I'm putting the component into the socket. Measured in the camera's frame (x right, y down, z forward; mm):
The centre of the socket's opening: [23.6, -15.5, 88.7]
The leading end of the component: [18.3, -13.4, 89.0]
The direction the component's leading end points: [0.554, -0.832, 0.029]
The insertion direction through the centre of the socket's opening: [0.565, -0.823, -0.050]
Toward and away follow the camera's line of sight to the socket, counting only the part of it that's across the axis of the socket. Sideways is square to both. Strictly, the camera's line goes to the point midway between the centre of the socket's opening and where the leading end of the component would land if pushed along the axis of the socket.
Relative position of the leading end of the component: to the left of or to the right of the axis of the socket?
Left
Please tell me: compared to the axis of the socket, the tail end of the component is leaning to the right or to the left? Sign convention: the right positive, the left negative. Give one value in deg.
1
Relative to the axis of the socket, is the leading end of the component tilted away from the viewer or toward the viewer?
Away
